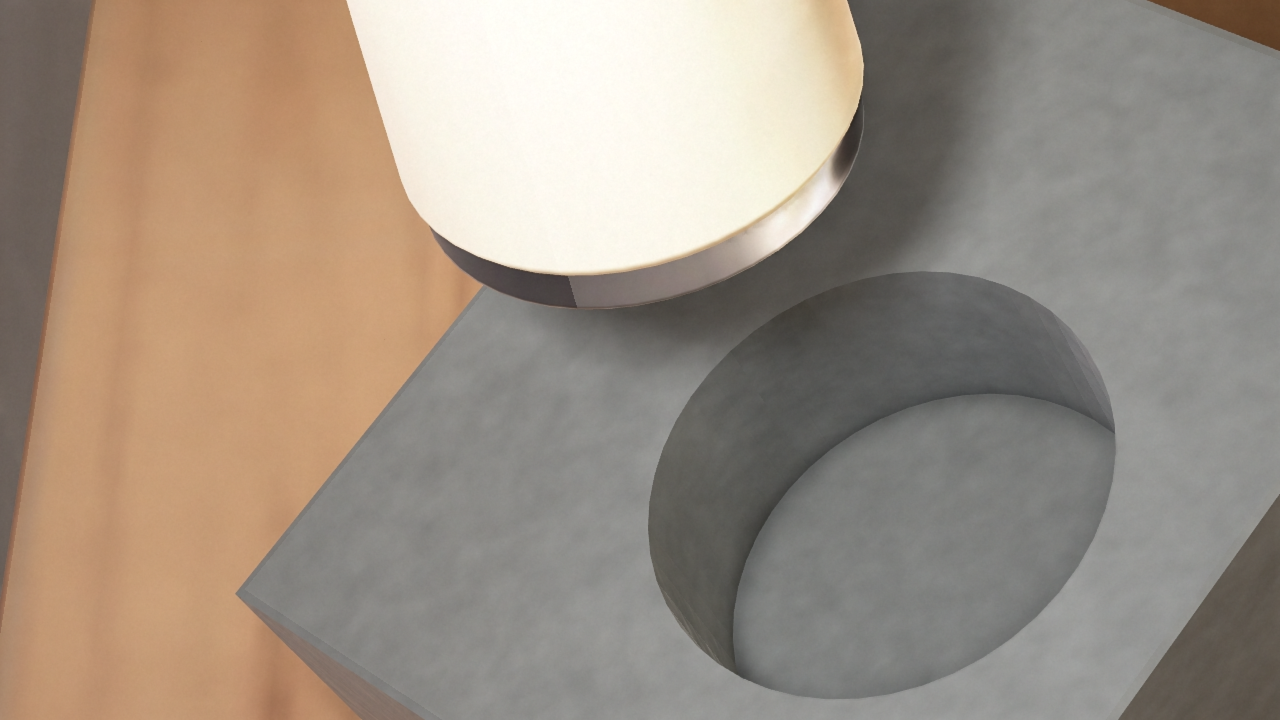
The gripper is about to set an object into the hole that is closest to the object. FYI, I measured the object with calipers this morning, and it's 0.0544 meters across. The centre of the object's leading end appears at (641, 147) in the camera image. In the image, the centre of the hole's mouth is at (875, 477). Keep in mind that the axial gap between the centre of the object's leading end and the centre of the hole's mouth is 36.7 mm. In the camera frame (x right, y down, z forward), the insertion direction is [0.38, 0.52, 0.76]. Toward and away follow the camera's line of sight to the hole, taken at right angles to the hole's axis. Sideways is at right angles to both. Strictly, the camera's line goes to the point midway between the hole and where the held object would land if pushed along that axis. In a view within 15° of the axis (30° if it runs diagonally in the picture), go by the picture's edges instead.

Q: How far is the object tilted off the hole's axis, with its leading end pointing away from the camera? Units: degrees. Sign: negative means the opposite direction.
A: -5.7
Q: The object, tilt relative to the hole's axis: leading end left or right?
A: Left
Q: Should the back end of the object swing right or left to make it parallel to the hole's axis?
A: Left
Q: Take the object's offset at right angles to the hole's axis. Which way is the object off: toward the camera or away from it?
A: Away from the camera, 31 mm.
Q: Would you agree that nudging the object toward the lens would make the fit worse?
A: No
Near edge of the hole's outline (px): (990, 653)
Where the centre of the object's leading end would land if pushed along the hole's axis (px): (752, 317)
